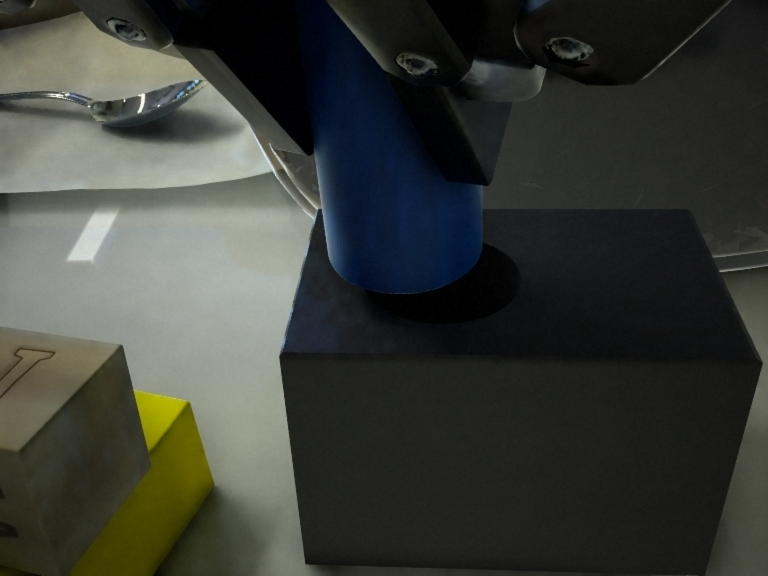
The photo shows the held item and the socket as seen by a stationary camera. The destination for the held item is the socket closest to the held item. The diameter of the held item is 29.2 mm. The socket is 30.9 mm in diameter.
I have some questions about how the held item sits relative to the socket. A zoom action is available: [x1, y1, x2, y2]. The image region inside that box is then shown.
[210, 0, 640, 430]
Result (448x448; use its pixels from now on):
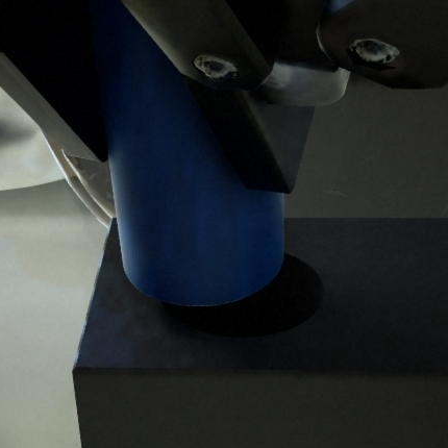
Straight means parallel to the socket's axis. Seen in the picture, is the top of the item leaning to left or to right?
left
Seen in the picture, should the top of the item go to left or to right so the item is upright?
right
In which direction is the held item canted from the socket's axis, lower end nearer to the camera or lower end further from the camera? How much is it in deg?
Further, 4°
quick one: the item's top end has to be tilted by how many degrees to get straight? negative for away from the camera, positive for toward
-4°
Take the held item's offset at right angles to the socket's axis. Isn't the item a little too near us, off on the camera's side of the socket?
Yes
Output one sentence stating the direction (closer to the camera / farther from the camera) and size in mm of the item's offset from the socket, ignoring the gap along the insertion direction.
The item is 1.7 mm closer to the camera.
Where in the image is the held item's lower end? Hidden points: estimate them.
(203, 257)
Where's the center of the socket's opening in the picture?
(241, 288)
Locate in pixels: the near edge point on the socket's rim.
(242, 337)
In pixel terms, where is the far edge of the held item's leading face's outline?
(203, 213)
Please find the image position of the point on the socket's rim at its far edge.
(239, 245)
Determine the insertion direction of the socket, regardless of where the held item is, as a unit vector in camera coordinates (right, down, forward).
[0.03, 0.83, 0.56]
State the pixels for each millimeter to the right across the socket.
5.4
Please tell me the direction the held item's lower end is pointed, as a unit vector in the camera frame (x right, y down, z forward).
[0.07, 0.78, 0.62]
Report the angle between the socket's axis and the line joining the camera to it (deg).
57°
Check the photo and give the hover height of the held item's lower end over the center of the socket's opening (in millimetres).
7.8 mm
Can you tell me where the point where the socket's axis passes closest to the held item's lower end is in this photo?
(241, 252)
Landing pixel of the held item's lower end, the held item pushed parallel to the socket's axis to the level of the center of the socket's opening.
(203, 293)
